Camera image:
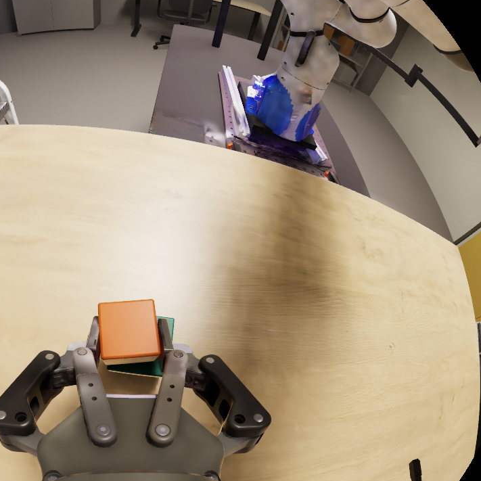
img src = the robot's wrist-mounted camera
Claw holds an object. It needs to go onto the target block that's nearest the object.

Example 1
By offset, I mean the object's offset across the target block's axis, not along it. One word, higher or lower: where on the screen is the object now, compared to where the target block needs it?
higher

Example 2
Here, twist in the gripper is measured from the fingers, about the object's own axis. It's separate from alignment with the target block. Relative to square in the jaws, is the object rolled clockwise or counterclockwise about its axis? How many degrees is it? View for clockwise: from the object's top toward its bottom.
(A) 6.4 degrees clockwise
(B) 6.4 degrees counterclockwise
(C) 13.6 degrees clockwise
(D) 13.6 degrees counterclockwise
B

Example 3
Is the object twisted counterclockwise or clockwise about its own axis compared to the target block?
counterclockwise

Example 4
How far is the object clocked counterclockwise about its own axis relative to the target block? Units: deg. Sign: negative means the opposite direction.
12.7

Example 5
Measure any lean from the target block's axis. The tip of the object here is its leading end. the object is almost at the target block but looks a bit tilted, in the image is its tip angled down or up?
its tip is angled down.

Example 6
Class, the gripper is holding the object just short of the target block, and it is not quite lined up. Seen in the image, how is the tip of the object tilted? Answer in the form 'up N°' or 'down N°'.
down 2.7°

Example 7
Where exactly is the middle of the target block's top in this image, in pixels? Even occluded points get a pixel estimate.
(141, 343)

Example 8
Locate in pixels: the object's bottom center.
(127, 339)

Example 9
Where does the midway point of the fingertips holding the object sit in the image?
(129, 327)

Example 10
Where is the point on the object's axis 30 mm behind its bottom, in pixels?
(128, 331)

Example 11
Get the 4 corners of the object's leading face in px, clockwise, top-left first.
(101, 318), (149, 314), (154, 361), (104, 365)

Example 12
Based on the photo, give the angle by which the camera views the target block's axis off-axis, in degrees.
8.5 degrees

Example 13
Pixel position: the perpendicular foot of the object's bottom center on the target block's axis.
(142, 343)

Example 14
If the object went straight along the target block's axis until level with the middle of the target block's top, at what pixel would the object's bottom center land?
(127, 340)

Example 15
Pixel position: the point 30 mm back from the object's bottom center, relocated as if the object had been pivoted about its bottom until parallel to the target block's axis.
(128, 333)
